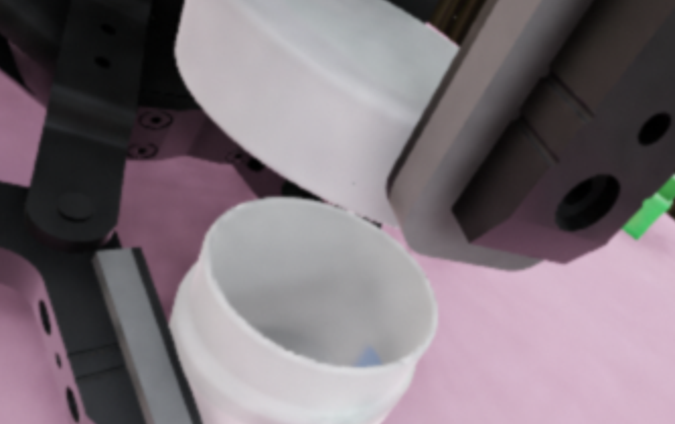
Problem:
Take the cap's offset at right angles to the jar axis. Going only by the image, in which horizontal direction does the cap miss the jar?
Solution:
Leftward
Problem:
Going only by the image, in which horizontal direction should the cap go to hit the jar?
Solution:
Rightward
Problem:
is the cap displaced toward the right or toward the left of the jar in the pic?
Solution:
toward the left
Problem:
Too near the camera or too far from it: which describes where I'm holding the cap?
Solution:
Too far from it.
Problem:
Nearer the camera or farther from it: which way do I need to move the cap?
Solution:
Nearer the camera.
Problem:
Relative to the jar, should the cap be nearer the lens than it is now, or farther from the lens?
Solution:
Nearer
